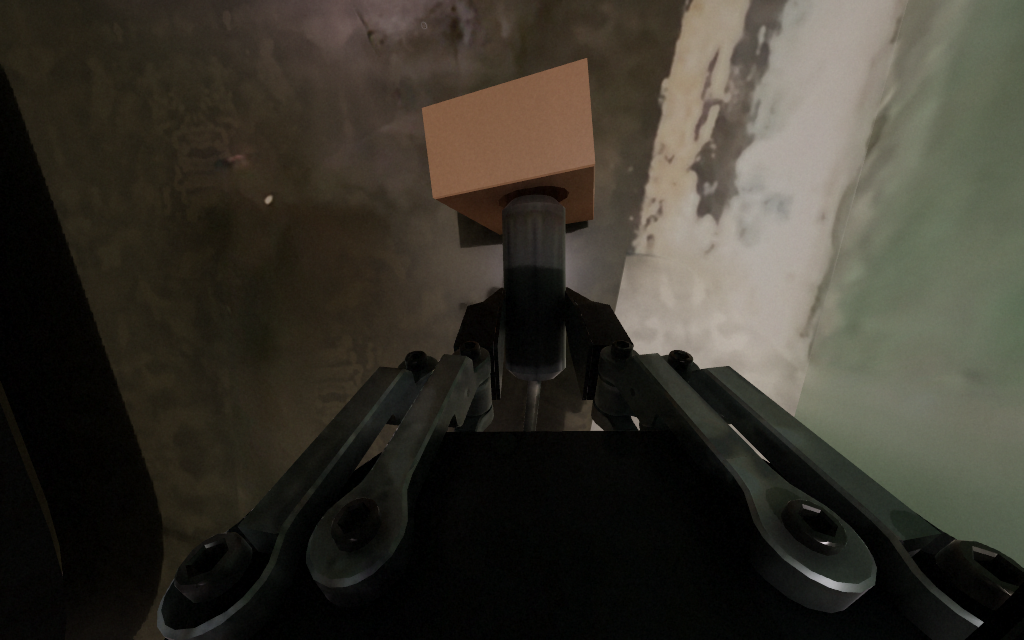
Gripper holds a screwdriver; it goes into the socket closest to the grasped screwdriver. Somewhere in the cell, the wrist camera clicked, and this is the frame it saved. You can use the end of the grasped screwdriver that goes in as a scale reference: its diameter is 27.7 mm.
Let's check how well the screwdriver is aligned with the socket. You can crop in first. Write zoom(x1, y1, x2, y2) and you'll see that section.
zoom(360, 120, 640, 400)
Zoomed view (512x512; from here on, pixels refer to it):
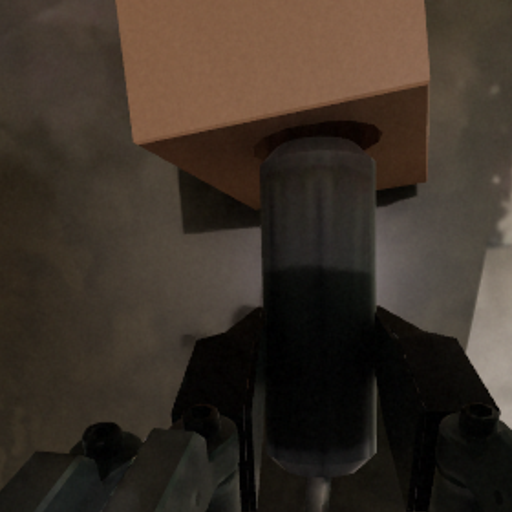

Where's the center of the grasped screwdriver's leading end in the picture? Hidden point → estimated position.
(317, 148)

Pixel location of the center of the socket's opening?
(316, 145)

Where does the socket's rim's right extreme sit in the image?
(382, 135)

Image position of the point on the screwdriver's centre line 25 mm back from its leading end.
(317, 255)

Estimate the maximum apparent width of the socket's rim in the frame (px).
132

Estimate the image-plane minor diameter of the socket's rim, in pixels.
40

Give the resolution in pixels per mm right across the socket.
4.1

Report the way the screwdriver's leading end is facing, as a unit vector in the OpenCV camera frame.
[0.00, -0.99, -0.11]

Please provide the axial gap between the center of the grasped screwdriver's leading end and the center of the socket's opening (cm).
0.22

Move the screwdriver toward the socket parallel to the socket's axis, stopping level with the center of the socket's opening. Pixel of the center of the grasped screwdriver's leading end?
(316, 138)

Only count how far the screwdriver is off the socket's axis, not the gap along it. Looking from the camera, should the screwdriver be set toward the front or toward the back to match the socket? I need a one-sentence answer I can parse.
It should be set toward the back.

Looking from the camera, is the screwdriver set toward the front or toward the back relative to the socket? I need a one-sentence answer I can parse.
It is set toward the front.
